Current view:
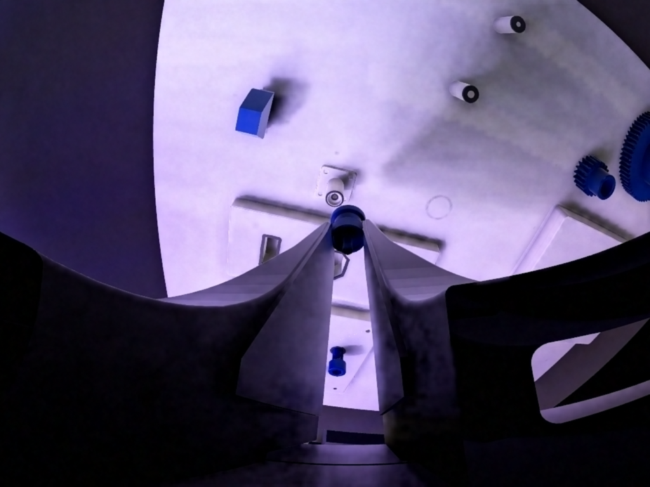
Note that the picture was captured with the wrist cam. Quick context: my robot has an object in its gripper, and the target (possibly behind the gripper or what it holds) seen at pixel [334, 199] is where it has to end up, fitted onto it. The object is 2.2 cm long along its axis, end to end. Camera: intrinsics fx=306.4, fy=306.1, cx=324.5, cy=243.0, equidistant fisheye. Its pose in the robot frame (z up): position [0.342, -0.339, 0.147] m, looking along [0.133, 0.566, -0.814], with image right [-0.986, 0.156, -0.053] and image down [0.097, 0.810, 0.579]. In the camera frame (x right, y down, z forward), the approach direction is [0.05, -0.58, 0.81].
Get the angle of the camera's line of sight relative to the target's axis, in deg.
27°
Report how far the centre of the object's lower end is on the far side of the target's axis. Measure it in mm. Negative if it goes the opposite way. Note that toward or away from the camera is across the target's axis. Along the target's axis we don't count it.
+2.0
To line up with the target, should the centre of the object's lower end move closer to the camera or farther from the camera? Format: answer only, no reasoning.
Closer
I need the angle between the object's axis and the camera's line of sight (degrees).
32°
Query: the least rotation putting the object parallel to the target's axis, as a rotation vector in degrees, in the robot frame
[1, 0, 0]
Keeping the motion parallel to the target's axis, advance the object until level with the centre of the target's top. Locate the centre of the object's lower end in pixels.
[347, 203]
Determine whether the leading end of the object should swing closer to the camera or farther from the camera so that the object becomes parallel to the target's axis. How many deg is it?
Farther, 1°
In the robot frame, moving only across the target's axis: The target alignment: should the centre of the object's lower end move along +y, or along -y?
-y
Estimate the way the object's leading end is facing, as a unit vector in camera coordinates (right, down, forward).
[0.06, -0.59, 0.80]
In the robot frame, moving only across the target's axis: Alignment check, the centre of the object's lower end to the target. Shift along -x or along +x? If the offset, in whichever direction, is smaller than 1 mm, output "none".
+x
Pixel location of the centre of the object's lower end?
[348, 219]
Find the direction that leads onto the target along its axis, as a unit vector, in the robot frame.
[0.00, 0.00, -1.00]
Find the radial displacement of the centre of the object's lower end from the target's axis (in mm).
6.4 mm
